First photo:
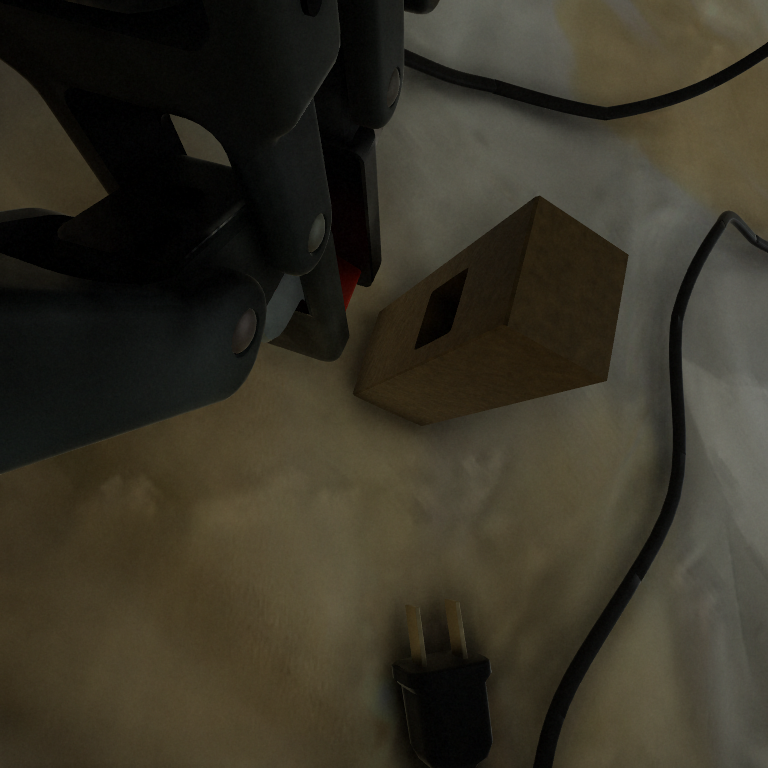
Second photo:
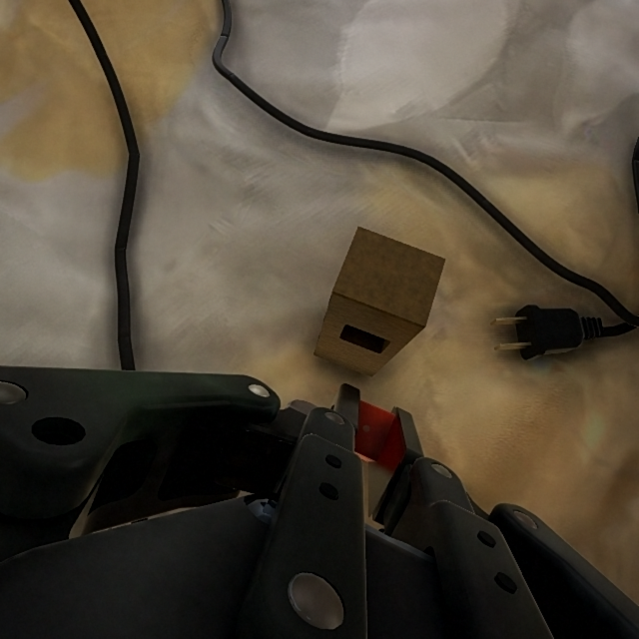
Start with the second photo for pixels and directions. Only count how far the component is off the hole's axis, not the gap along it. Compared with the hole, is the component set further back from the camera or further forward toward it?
Further back

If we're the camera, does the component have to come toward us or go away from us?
toward us

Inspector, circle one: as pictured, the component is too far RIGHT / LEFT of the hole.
Right

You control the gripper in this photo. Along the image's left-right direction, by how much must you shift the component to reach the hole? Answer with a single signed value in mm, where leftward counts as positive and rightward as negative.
+11.5 mm

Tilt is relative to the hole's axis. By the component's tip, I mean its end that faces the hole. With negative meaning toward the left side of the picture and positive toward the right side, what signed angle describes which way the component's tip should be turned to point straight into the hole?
-4°

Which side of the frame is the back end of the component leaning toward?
Left

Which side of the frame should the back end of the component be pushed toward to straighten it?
Right
